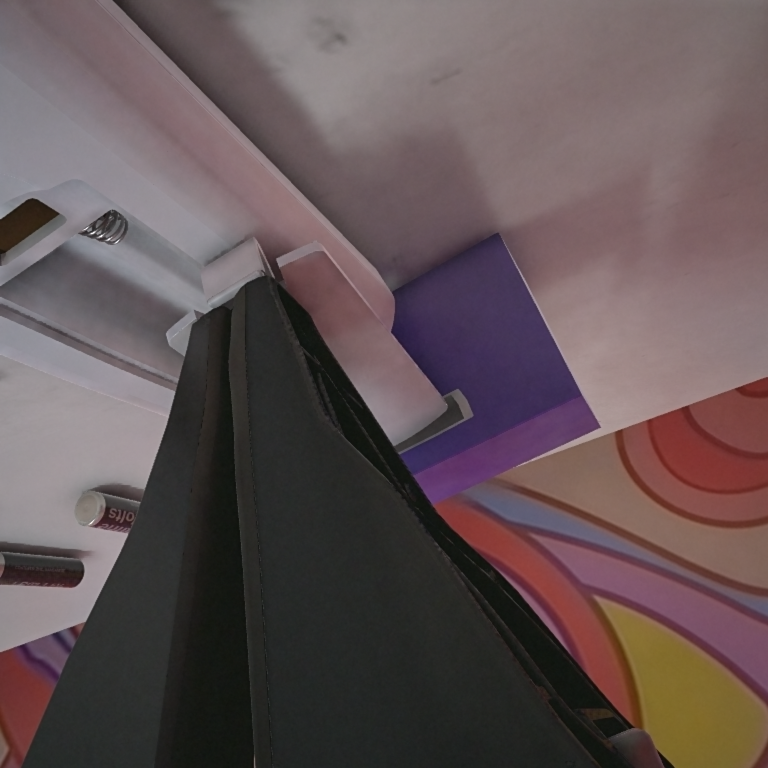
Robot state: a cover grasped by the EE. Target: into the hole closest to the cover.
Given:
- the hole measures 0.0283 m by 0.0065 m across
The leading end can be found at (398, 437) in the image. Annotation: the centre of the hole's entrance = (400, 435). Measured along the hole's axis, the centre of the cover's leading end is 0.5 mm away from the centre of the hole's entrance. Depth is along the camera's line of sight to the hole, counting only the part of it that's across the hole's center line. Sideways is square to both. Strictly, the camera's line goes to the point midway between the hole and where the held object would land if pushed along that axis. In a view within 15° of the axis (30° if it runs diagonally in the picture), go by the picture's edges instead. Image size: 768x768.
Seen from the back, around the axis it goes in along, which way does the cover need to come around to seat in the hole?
Clockwise
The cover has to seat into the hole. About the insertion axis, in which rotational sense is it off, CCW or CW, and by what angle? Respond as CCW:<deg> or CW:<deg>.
CCW:5
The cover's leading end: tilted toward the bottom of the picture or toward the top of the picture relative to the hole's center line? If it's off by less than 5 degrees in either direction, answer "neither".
down
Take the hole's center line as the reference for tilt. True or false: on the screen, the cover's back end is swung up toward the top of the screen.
True
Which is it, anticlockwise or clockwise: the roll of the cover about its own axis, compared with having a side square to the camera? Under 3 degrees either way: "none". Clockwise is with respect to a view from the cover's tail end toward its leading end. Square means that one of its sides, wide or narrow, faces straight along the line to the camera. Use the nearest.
clockwise
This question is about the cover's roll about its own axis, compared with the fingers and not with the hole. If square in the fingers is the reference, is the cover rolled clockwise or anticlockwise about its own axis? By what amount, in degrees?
2 degrees anticlockwise
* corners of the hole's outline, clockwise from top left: (339, 450), (453, 393), (465, 420), (348, 477)
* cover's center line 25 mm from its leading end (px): (350, 392)
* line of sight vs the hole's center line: 27 degrees
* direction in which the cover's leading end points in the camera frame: [0.37, 0.39, 0.84]
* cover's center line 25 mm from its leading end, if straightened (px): (343, 406)
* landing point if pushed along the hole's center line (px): (399, 438)
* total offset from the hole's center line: 0.5 mm
